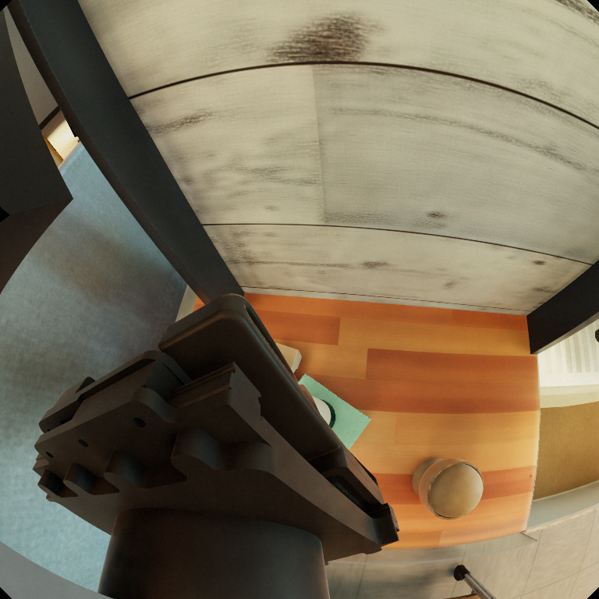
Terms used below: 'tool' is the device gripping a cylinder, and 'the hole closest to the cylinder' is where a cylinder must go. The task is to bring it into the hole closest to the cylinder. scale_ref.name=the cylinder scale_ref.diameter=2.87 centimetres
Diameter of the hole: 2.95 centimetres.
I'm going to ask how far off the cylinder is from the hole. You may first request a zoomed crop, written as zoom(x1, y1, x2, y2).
zoom(260, 380, 360, 480)
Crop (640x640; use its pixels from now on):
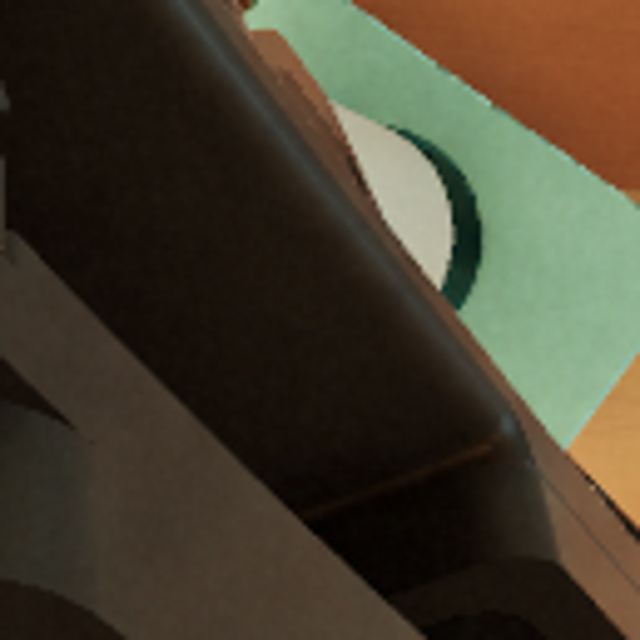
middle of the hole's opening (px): (363, 239)
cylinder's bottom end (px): (336, 236)
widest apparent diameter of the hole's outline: 239 px
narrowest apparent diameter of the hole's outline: 232 px
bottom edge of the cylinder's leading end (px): (333, 355)
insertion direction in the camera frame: [0.11, 0.40, 0.91]
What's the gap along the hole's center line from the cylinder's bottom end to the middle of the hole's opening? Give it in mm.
Unclear from nearly end-on: probably 2 to 26 mm. A look from the side would help.
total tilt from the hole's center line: 15 deg
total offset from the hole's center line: 3 mm
